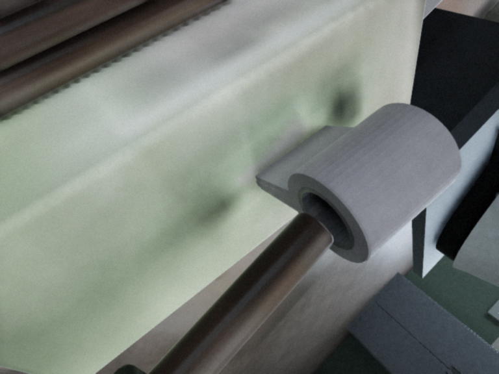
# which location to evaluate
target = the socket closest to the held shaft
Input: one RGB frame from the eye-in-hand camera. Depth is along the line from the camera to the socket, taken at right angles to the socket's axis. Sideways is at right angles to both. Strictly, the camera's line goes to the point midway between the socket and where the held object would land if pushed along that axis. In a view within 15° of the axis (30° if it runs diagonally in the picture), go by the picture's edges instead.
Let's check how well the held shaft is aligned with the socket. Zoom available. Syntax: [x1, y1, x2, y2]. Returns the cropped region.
[130, 130, 370, 370]
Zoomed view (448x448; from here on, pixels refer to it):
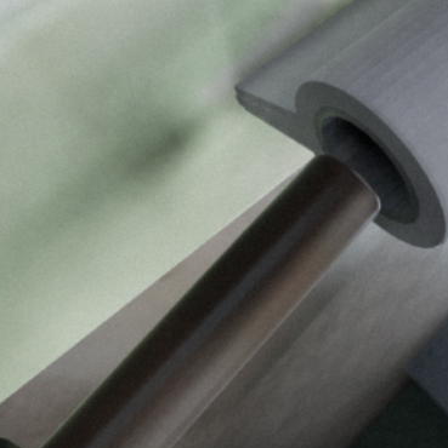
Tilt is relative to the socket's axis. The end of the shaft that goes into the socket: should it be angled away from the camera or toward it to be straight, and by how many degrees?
Away from the camera, 5°
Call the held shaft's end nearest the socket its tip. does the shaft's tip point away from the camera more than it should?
no
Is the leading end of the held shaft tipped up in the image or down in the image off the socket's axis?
up
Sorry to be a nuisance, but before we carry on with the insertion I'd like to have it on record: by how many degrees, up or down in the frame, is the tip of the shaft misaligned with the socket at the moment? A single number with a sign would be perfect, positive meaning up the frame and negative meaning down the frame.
+8°
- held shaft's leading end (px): [350, 179]
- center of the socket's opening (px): [363, 165]
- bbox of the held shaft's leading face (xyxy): [318, 149, 383, 209]
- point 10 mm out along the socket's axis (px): [312, 207]
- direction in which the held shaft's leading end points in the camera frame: [0.69, -0.69, 0.22]
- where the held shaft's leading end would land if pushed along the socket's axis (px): [365, 167]
